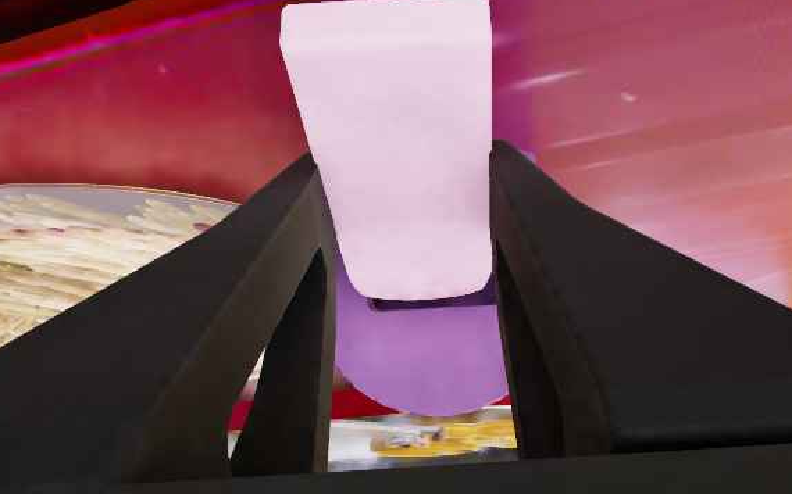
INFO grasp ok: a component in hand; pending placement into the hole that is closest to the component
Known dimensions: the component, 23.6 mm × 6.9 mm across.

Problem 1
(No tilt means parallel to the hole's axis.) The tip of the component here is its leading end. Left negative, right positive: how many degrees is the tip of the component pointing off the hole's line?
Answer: 2.8°

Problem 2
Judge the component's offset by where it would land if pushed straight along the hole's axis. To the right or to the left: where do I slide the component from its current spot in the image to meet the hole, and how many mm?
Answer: To the right, 2 mm

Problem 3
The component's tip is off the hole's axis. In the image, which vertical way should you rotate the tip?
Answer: Up

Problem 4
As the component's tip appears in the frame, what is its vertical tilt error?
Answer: Tip tilted down

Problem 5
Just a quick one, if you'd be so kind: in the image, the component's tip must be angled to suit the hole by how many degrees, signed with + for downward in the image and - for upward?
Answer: -26.0°
